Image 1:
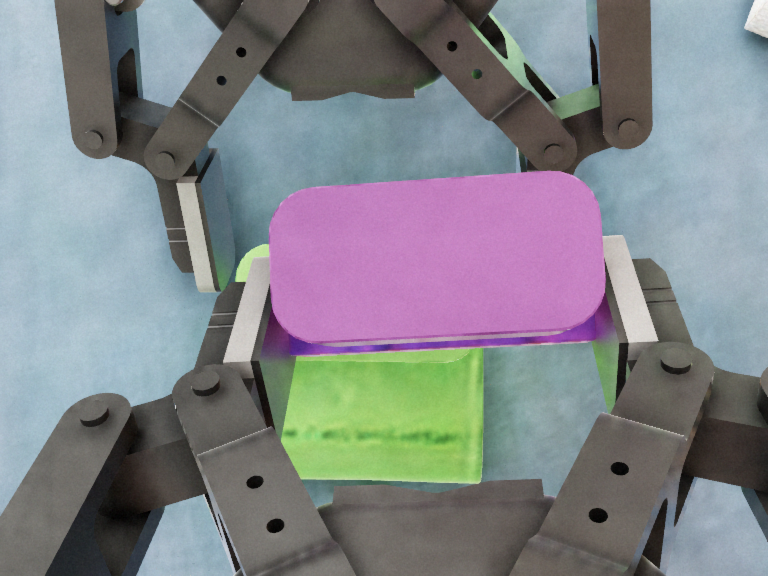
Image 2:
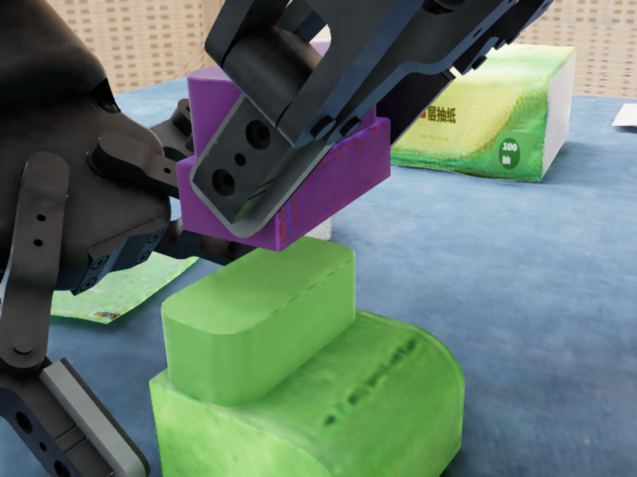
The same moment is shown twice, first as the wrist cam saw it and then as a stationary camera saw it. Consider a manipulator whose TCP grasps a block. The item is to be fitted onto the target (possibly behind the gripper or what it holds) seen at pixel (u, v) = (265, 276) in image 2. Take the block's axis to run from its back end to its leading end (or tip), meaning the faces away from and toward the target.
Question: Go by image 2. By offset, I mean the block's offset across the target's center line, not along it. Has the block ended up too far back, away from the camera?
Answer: Yes
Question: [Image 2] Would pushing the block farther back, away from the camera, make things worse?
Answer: Yes
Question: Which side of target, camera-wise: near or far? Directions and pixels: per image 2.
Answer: Far.
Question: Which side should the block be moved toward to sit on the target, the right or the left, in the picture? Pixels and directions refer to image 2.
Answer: left
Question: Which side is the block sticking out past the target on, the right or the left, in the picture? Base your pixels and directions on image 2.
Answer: right
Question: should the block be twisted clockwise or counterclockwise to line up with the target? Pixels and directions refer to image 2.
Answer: clockwise
